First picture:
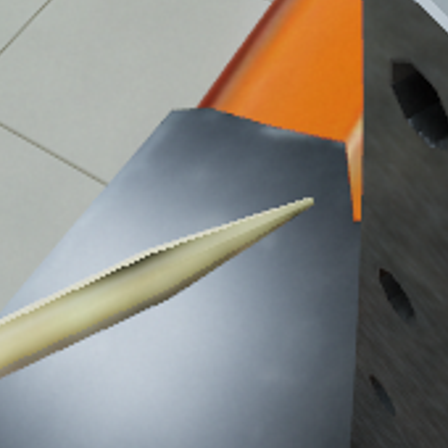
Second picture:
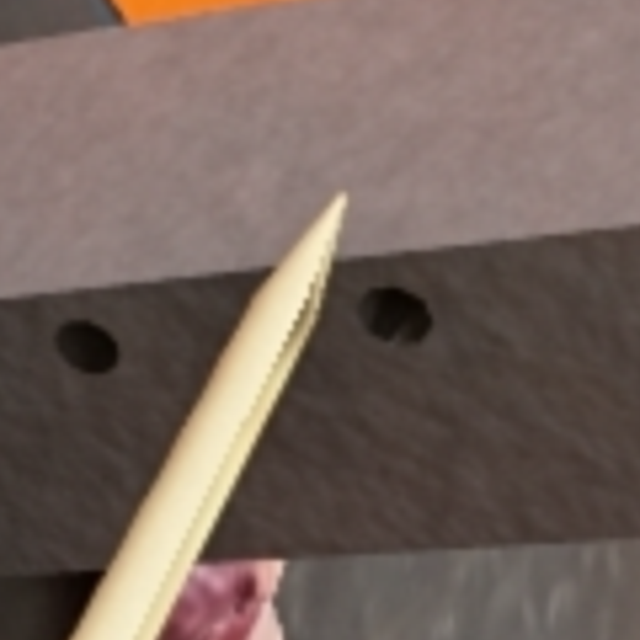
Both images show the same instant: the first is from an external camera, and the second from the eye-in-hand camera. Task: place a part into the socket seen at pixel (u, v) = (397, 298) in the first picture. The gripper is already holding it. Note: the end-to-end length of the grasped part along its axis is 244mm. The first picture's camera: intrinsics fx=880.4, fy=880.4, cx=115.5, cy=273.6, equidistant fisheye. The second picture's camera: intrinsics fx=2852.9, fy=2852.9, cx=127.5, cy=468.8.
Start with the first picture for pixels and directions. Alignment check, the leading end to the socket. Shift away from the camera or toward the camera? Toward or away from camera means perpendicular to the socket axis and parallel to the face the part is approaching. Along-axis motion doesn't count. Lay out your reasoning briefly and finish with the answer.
The first picture: leading end at (312, 200), socket at (397, 298)
The second picture: leading end at (341, 197), socket at (395, 315)
Let g be the gap along the axis, d the offset away from the first picture's camera, and s the offset downward in the first picture
s ≈ -11.6 mm
In the first picture it looks 2.0 mm out along the axis: 0.96 g + 0.27 d + 0.02 s = 2.0
In the second picture it looks -7.4 mm across the axis (right is positive): -0.97 d + 0.26 s = -7.4
Solving: g = 1.1 mm, d = 4.5 mm
So: Toward

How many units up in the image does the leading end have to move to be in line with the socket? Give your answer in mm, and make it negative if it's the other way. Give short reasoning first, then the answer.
Leading end at (312, 200), socket at (397, 298)
Gap along the axis ≈ 1.0 mm
Pushed straight in, it lands at (321, 195)
Its miss has a component of 127.5 px up in the image
Scale that way ≈ 11.01 px/mm
Offset = 127.5 / 11.01 = 11.6 mm
So: -11.6

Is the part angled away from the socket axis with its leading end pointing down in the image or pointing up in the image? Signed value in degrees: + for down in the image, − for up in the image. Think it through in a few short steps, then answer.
Leading end at (312, 200)
30 mm back along its center line: (20, 339)
If it were straight, that would be at (32, 362)
The difference has a component of 25.4 px up in the image
At about 10.85 px/mm, that's 25.4 / 10.85 = 2.3 mm
Its tail end leans asin(2.3 / 30) = 4° that way, so its leading end points down in the image
So: 4

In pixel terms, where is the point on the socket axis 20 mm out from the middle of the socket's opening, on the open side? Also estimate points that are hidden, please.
(202, 415)

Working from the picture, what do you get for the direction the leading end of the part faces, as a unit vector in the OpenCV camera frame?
[0.90, -0.43, 0.01]

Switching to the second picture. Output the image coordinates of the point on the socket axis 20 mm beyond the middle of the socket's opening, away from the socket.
(322, 481)

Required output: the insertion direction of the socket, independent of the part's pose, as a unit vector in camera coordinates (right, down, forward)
[0.34, -0.66, 0.67]

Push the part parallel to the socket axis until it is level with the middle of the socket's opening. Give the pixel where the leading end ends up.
(345, 189)

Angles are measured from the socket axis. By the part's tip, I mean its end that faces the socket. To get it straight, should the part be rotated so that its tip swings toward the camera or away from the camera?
Toward the camera

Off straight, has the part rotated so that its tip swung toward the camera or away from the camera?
Away from the camera

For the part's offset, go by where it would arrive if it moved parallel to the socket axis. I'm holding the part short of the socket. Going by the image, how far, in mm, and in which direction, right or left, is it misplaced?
7.7 mm, left

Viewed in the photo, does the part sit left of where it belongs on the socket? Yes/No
Yes
